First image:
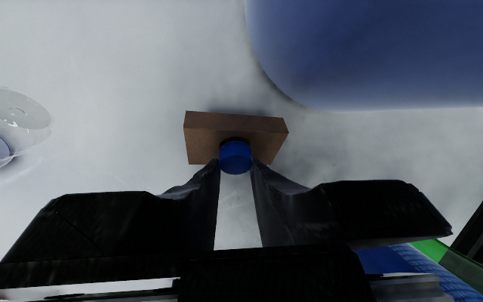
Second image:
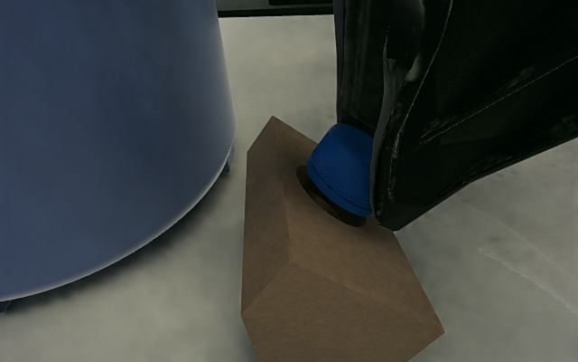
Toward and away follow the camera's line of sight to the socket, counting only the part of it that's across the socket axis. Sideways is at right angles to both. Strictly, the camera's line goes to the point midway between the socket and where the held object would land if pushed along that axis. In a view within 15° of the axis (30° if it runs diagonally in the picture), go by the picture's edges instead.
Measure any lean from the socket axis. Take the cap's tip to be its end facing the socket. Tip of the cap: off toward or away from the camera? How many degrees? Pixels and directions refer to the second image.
Away, 5°
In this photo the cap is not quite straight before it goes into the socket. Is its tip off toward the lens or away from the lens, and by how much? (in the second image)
Away from the lens, 5°
